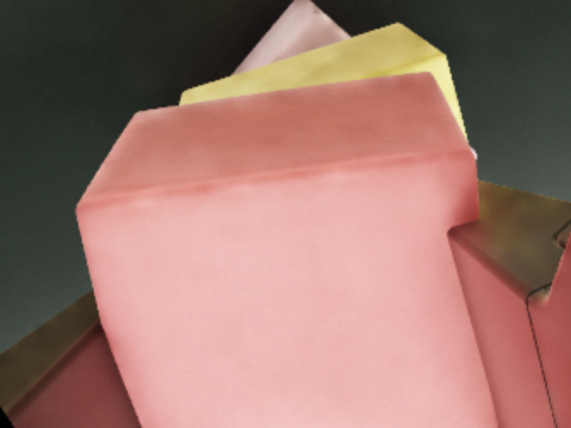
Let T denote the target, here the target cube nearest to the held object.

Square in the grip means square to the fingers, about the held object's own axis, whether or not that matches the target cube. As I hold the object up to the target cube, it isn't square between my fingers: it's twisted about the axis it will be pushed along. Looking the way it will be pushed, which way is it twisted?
Clockwise
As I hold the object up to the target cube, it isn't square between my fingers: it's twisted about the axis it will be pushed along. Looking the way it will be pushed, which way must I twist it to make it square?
Counterclockwise
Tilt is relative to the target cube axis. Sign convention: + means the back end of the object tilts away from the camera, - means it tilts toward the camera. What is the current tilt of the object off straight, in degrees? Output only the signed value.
+2.2
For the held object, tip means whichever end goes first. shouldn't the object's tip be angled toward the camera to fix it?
no
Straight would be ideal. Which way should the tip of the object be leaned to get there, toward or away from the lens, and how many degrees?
Away from the lens, 2.2°
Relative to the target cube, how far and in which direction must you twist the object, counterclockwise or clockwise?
Twist it 9.1° counterclockwise.
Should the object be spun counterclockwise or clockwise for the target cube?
Counterclockwise
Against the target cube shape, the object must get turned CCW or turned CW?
CCW
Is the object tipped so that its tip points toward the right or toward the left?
Its tip points toward the right.
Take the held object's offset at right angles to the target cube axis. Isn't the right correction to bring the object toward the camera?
No
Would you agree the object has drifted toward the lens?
Yes
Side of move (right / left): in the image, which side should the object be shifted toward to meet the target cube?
Right
